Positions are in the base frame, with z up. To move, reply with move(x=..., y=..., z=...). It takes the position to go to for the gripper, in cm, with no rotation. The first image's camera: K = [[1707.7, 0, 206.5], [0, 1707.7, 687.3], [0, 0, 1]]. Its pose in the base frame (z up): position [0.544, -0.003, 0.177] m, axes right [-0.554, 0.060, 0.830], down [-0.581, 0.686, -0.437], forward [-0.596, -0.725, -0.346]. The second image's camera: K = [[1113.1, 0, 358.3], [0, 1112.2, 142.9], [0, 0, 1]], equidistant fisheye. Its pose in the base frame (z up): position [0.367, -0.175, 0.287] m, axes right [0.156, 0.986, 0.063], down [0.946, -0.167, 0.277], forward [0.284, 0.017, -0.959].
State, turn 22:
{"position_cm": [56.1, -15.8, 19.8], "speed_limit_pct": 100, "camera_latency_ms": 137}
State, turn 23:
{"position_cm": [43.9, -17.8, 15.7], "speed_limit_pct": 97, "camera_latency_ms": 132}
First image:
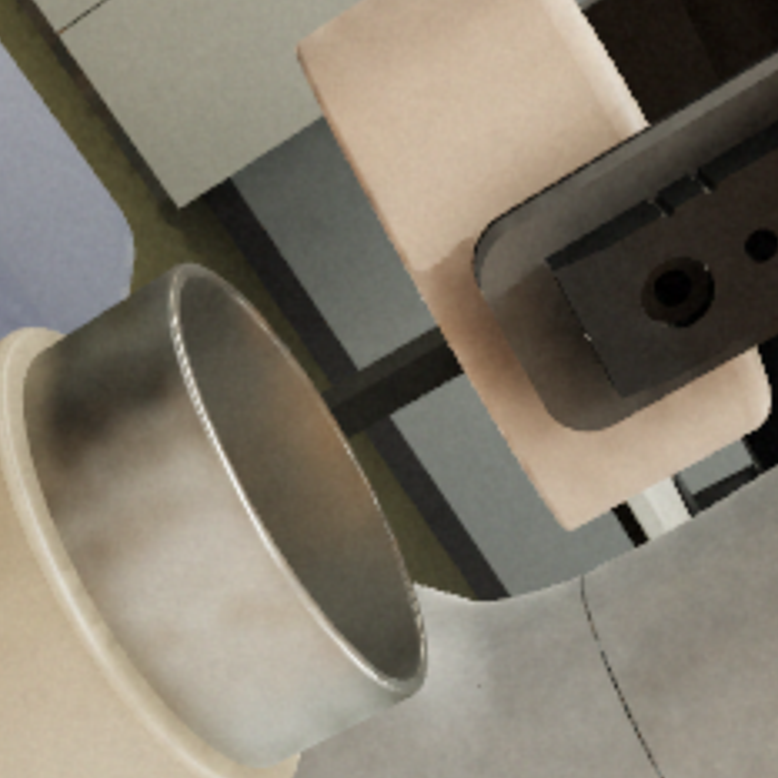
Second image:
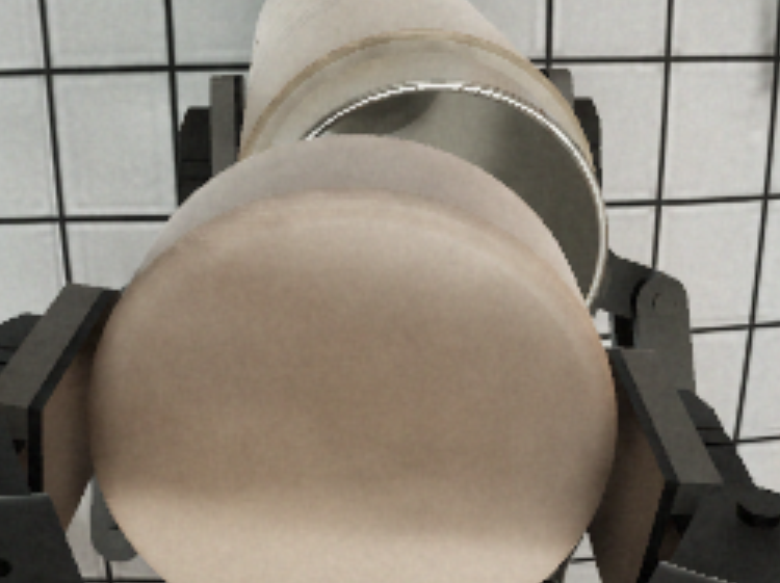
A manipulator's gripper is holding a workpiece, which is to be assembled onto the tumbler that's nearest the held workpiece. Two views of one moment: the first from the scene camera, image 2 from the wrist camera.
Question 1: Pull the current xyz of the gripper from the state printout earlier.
[43.9, -17.8, 15.7]
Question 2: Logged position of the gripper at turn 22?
[56.1, -15.8, 19.8]
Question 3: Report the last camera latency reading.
132 ms
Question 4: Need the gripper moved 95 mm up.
move(x=43.9, y=-17.8, z=25.2)
